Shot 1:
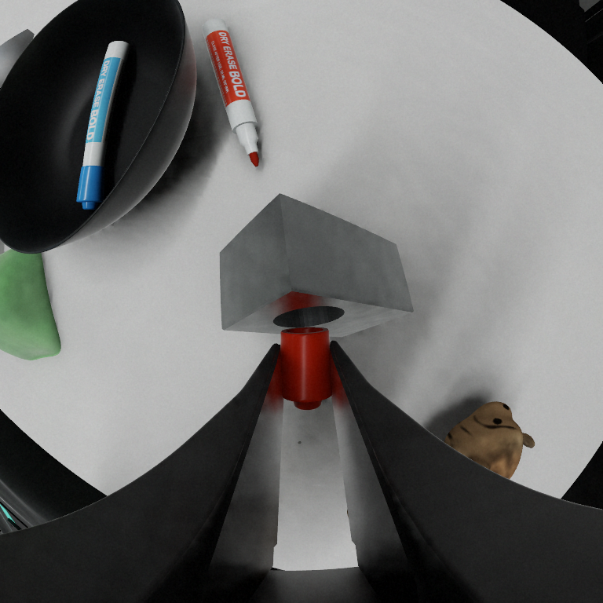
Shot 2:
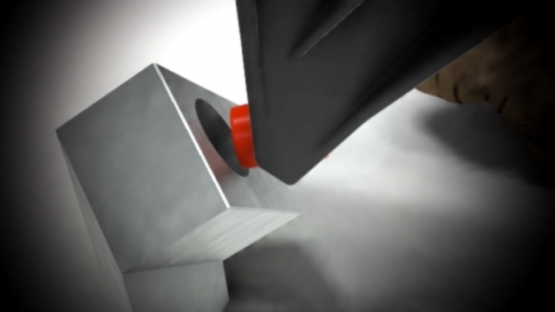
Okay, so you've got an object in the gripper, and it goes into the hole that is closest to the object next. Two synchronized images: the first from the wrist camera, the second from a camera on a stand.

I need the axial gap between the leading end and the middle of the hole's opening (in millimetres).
3.7

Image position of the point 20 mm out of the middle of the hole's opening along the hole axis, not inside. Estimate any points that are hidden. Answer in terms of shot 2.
[284, 98]

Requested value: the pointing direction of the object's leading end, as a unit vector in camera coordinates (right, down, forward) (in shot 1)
[-0.04, -1.00, -0.04]

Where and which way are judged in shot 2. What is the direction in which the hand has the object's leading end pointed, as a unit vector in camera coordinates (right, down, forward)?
[-0.98, 0.18, 0.11]

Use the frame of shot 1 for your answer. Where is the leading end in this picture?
[304, 330]

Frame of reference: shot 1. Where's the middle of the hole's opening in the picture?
[308, 317]

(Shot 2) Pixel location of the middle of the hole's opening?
[222, 137]

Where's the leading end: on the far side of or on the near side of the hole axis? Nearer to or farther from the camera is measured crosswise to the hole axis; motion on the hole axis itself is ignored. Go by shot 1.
Far side

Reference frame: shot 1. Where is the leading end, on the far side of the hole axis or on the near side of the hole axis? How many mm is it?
1.6 mm to the far side

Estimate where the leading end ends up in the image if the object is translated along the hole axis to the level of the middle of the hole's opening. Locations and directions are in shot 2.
[226, 145]

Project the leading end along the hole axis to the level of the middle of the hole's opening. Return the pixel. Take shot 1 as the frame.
[303, 319]

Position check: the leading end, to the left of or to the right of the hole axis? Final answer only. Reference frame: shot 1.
Left

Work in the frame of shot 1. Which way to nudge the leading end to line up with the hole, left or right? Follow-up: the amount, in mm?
2.0 mm right

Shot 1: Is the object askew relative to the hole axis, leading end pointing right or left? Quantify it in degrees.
5° right

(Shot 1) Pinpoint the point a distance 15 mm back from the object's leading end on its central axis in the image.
[306, 371]

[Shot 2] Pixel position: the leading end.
[237, 138]

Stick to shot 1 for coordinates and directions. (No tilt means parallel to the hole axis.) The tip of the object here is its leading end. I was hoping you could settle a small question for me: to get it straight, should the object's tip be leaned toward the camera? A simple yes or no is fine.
No

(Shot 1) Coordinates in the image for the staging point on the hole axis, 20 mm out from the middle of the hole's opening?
[316, 375]

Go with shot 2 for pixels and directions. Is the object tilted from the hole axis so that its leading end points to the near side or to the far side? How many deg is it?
4° to the near side
